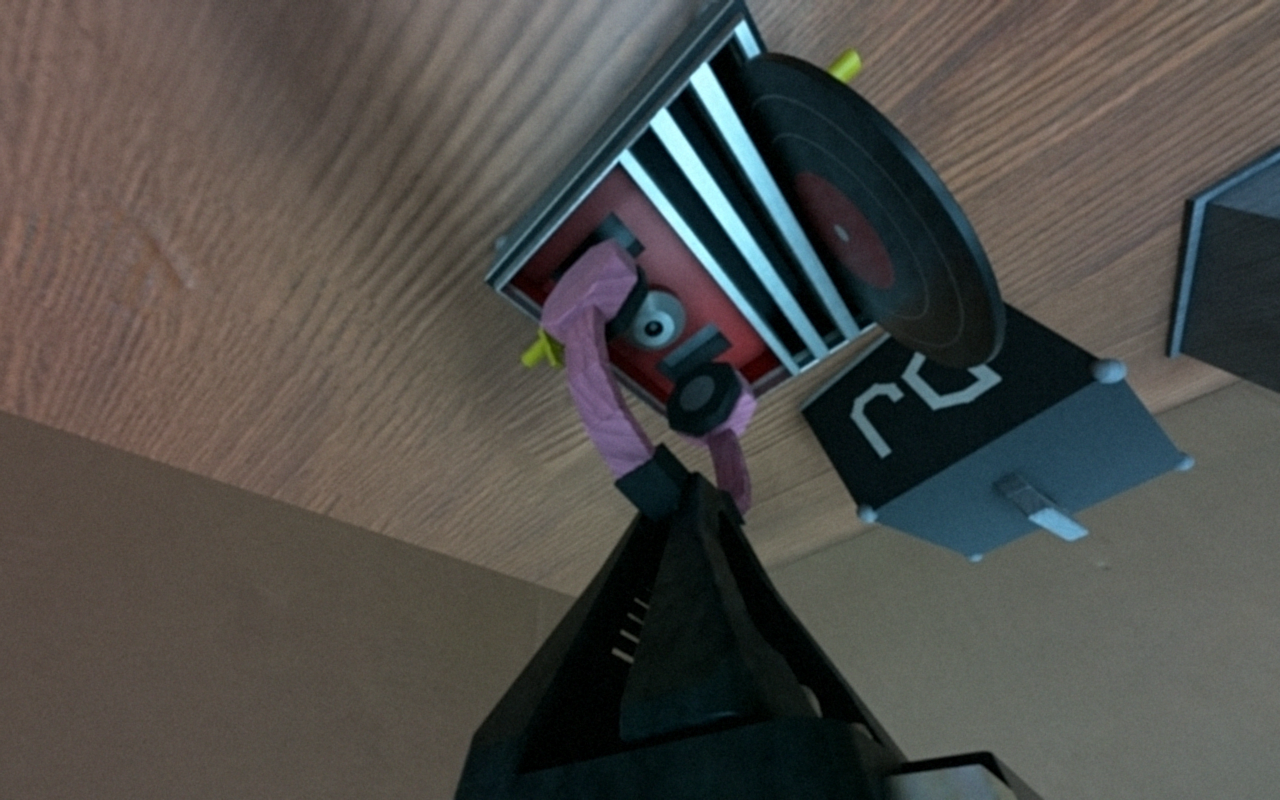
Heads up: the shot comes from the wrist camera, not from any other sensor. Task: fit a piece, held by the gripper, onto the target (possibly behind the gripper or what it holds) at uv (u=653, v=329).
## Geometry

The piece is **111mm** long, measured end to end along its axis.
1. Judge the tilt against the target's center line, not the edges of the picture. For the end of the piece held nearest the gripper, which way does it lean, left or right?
left
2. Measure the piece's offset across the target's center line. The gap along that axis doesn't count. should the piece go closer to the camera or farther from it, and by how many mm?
farther from the camera, 3 mm
